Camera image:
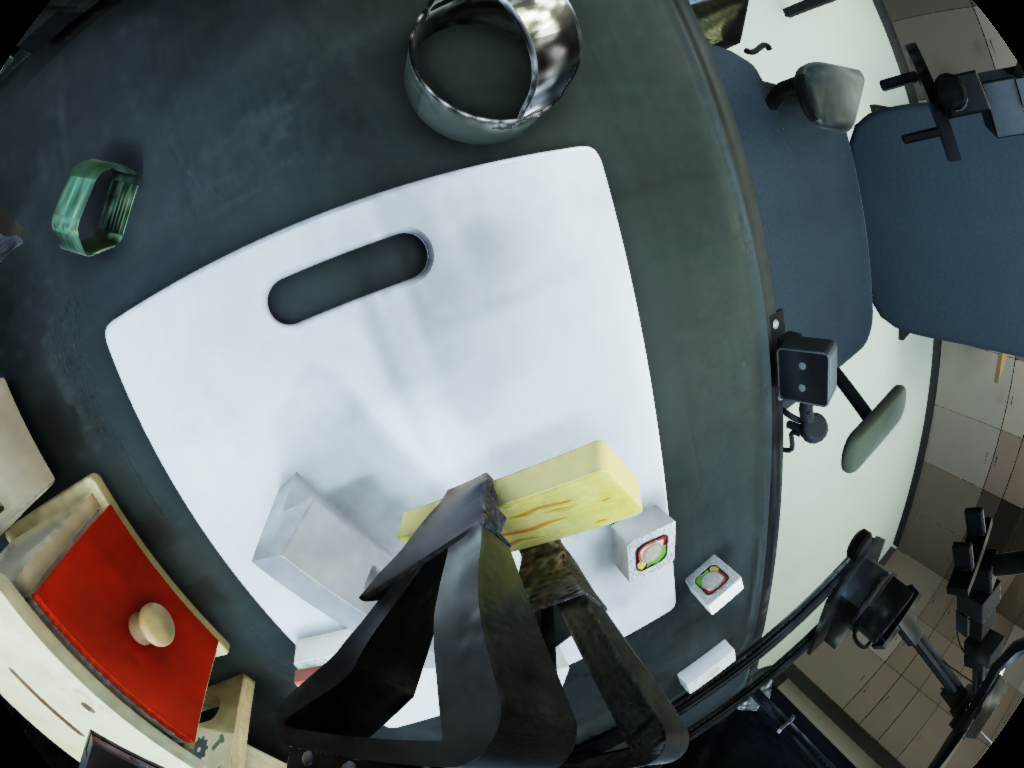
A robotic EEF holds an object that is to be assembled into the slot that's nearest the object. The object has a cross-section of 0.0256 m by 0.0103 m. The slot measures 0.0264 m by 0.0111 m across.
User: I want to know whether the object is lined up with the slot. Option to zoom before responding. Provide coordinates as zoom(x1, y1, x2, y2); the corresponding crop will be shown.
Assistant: zoom(300, 298, 770, 768)
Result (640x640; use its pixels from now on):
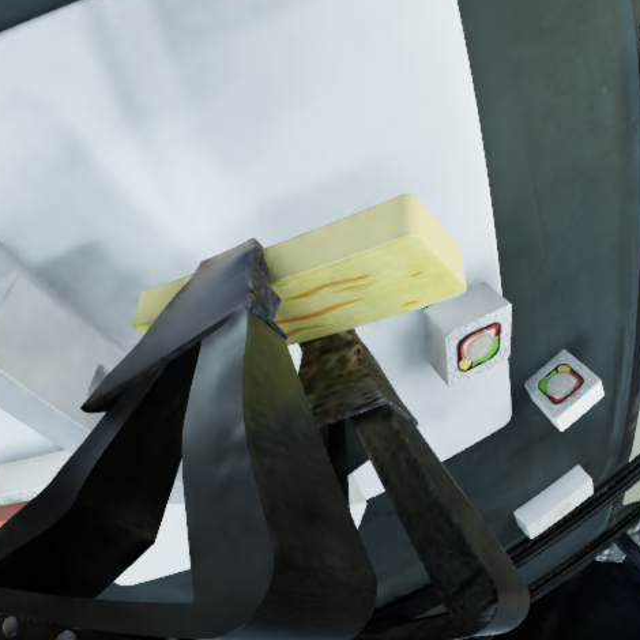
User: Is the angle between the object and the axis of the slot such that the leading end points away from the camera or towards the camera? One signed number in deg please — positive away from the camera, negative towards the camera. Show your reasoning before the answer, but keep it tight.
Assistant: Leading end at [168, 330]
50 mm back along its center line: [332, 282]
If it were straight, that would be at [331, 284]
The difference has a component of 1.4 px away from the camera
At about 2.3 px/mm, that's 1.4 / 2.3 = 0.6 mm
Its tail end leans asin(0.6 / 50) = 1° that way, so its leading end points towards the camera
Answer: -1
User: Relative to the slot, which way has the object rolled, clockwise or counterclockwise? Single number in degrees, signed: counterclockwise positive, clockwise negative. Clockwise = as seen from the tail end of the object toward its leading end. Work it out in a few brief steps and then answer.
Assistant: Across its leading end, its midline runs from [165, 348] to [172, 313]
Matched to the slot, that would run from [163, 346] to [174, 315]
So it's rolled about 10° counterclockwise
Answer: 10
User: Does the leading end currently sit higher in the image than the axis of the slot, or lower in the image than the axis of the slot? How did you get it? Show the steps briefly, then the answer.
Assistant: Leading end at [168, 330], slot at [125, 402]
Gap along the axis ≈ 28.2 mm
Pushed straight in, it lands at [104, 345]
Its miss has a component of 58.9 px up in the image
Scale that way ≈ 3.35 px/mm
Offset = 58.9 / 3.35 = 17.6 mm
Answer: Higher
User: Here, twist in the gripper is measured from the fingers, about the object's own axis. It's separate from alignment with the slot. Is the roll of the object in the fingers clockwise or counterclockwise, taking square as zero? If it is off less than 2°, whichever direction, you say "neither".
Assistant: Counterclockwise
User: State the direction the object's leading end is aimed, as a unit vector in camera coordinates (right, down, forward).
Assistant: [-0.81, 0.41, 0.43]
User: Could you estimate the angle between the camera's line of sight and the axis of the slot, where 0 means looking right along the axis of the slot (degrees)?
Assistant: 39°
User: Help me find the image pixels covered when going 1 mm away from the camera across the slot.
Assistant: 2.6
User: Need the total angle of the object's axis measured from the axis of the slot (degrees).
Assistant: 1°
